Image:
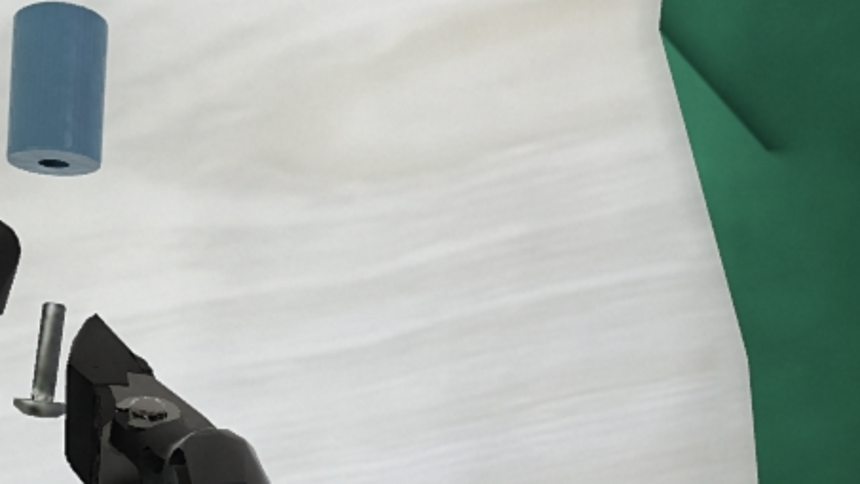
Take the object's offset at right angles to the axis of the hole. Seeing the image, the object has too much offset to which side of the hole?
The right
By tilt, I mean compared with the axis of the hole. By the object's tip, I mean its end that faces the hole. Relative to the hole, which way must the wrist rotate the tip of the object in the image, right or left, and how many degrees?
Left, 4 degrees
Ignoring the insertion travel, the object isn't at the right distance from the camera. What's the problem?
It's too close to the camera.
